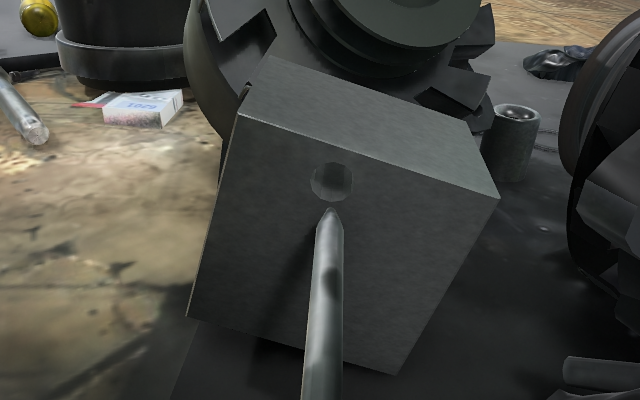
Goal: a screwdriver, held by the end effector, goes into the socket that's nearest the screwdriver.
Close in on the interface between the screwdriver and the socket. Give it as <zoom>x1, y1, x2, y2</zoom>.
<zoom>250, 130, 440, 320</zoom>
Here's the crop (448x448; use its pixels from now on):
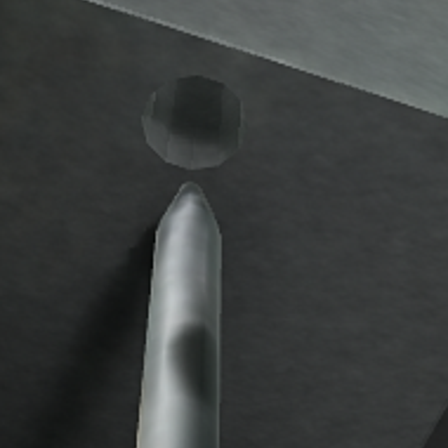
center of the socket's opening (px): [194, 123]
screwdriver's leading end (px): [190, 190]
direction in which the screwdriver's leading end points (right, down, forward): [0.04, -0.49, 0.87]

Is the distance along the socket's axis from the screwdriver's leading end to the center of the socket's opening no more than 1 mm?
no
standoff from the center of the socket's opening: 6 mm
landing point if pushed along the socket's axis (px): [193, 162]
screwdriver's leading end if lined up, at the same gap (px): [191, 150]

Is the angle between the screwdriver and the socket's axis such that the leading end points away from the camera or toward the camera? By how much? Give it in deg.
away, 1°

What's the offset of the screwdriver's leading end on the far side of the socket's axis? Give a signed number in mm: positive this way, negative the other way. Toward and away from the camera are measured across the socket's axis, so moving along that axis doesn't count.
5

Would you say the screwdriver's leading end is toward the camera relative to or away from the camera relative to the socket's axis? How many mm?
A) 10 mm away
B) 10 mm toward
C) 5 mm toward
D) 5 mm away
D

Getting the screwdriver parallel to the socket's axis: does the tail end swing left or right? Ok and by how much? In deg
left, 1°
